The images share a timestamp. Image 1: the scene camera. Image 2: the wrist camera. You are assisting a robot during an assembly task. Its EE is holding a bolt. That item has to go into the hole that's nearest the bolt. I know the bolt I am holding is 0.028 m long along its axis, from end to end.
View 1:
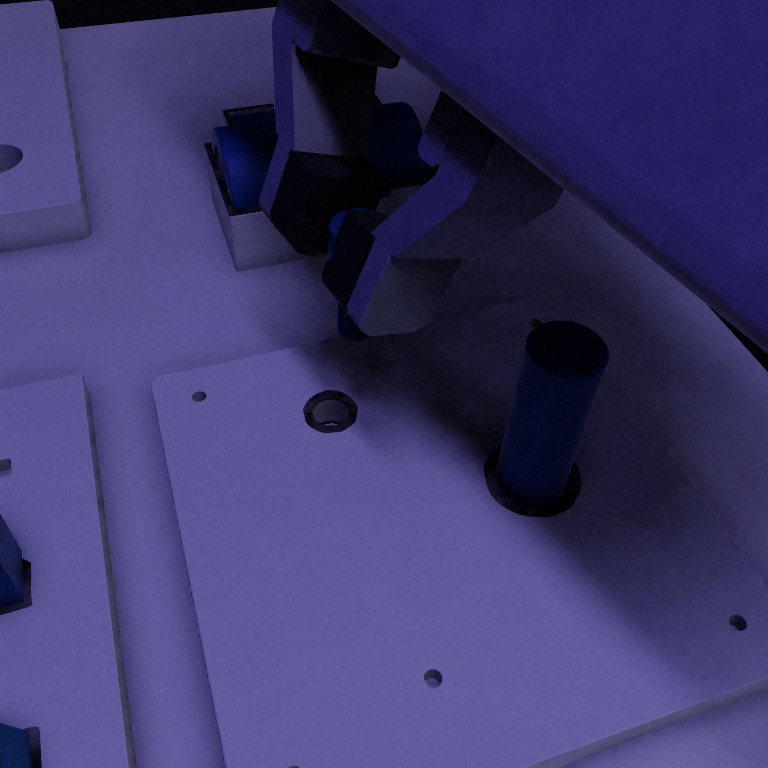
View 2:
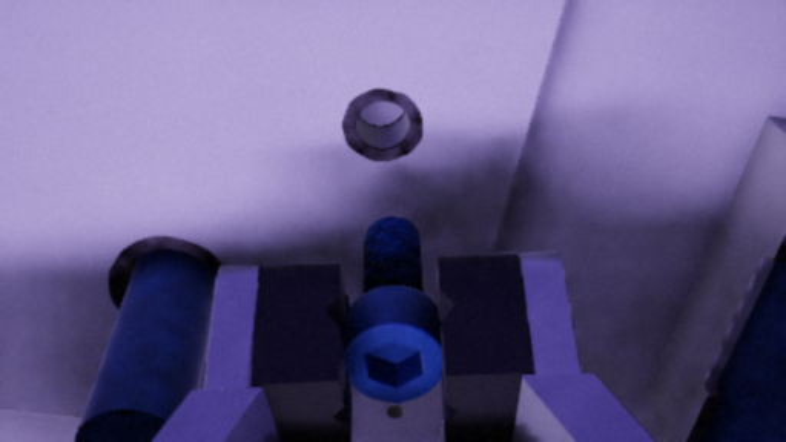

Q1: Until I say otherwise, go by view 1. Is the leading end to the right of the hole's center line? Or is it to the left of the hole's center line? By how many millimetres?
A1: 6 mm right

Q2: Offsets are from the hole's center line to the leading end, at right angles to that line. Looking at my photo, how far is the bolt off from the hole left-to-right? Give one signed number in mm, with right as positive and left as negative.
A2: +6 mm

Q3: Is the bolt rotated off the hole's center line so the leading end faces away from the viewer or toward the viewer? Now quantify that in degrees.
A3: 2° away

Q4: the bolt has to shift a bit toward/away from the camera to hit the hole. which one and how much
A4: toward, 3 mm

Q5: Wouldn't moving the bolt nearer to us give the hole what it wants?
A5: Yes
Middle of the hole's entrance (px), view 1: (330, 411)
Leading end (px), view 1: (355, 328)
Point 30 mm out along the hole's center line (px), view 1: (328, 318)
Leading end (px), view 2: (392, 237)
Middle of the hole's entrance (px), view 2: (382, 126)
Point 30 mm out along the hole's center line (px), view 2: (391, 220)
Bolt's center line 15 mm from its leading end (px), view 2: (393, 299)
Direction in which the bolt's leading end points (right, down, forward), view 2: [-0.01, -0.53, 0.85]
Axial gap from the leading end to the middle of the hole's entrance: 24 mm
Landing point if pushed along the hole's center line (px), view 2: (385, 162)
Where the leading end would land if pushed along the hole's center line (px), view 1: (354, 400)

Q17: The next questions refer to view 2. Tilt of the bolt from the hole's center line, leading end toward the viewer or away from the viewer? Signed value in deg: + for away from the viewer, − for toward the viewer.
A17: -1
